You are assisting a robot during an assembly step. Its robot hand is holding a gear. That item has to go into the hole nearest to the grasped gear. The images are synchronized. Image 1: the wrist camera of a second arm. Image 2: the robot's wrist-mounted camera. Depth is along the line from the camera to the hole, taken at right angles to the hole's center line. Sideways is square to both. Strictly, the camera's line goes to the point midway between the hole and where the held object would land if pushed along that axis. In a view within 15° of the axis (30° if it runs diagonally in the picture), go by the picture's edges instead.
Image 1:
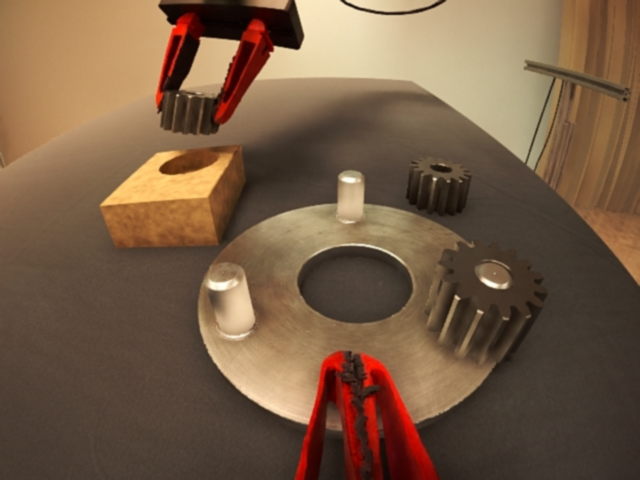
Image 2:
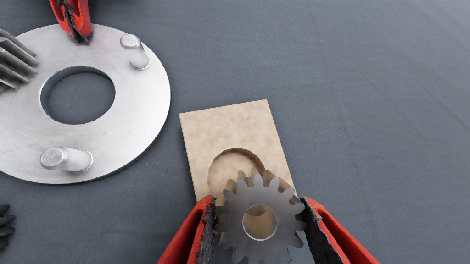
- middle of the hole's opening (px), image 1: (189, 162)
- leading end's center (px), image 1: (189, 128)
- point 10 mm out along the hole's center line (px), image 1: (186, 148)
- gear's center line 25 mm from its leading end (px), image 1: (194, 94)
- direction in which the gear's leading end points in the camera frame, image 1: [-0.26, 0.85, 0.46]
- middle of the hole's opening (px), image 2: (237, 177)
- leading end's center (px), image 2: (255, 203)
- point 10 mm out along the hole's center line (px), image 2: (241, 177)
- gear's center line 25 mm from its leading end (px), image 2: (259, 222)
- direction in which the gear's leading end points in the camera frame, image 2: [0.03, 0.08, 1.00]
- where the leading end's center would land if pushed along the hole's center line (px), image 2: (246, 198)
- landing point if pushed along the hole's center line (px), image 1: (193, 154)

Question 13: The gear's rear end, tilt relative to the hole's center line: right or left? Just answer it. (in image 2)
left

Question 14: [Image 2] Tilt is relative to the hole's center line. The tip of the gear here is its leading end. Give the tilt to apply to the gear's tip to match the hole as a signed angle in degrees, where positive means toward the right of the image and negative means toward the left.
-13.8°

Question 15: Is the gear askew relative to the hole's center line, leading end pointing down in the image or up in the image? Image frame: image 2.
up

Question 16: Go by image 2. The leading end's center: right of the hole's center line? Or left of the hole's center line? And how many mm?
right, 5.8 mm

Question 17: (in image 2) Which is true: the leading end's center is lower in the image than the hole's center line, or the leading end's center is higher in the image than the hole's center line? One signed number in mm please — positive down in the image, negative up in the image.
14.4
